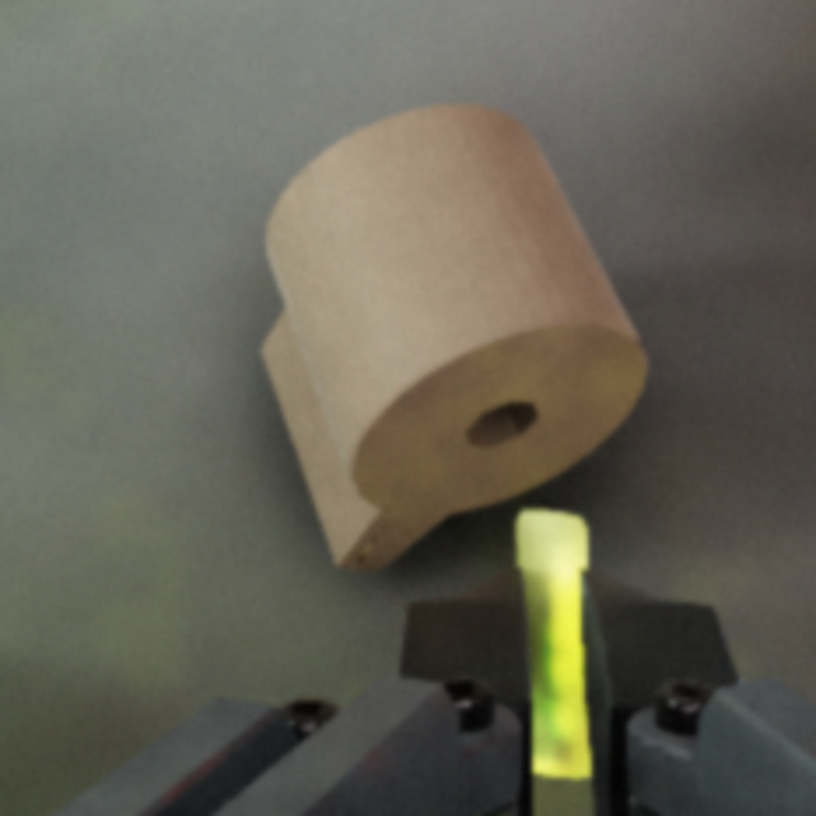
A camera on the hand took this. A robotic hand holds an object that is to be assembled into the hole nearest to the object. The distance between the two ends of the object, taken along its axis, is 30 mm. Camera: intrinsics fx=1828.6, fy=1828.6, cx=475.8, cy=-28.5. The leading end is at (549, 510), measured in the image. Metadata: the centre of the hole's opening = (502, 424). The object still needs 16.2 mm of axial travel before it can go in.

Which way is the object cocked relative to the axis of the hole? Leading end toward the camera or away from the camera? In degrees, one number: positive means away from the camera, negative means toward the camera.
-11
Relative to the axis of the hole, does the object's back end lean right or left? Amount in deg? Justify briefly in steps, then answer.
Leading end at (549, 510)
20 mm back along its center line: (553, 685)
If it were straight, that would be at (617, 661)
The difference has a component of 68.5 px left
At about 8.76 px/mm, that's 68.5 / 8.76 = 7.8 mm
Its back end leans asin(7.8 / 20) = 23° that way, so its leading end points right
Final answer: left, 23 degrees
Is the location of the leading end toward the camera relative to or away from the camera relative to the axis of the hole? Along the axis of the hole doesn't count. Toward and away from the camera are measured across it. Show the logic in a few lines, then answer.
Leading end at (549, 510), hole at (502, 424)
Gap along the axis ≈ 16.2 mm
Pushed straight in, it lands at (500, 399)
Its miss has a component of 23.3 px toward the camera
Scale that way ≈ 3.75 px/mm
Offset = 23.3 / 3.75 = 6.2 mm
Final answer: toward
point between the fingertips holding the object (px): (549, 586)
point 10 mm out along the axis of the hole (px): (531, 490)
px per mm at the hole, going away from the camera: 3.7
